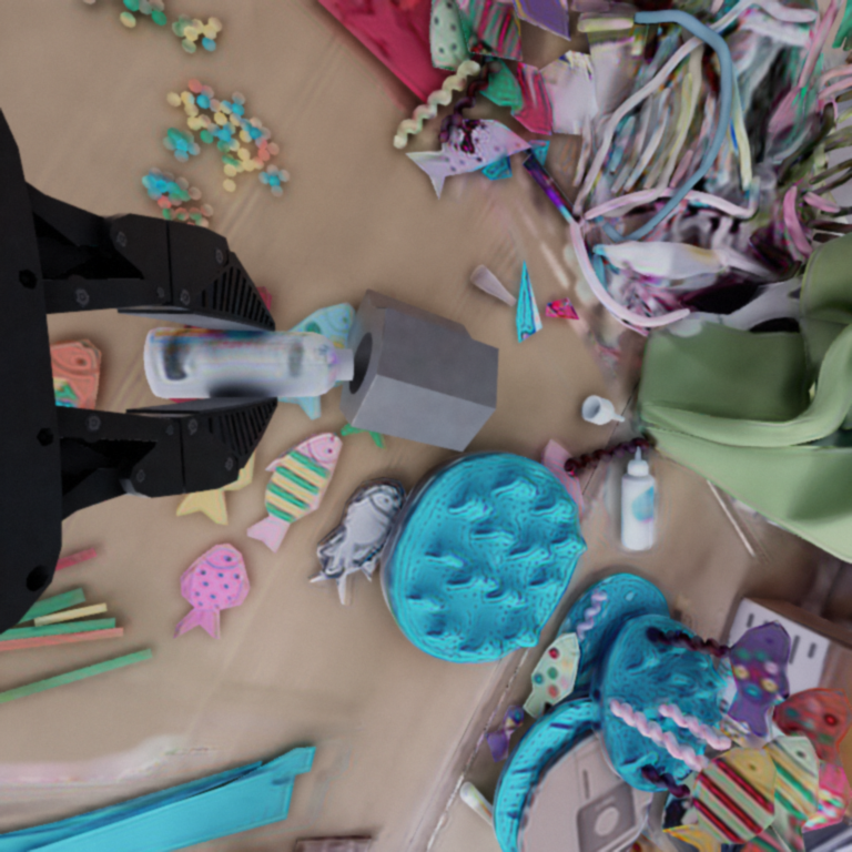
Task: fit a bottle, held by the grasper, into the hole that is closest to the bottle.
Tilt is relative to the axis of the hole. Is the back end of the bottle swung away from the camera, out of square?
Yes
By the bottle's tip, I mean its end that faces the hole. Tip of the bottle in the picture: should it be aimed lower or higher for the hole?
lower
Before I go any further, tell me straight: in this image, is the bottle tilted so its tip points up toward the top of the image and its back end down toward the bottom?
Yes
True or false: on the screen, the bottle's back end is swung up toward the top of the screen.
False
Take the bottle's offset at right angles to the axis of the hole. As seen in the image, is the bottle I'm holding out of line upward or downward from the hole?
downward
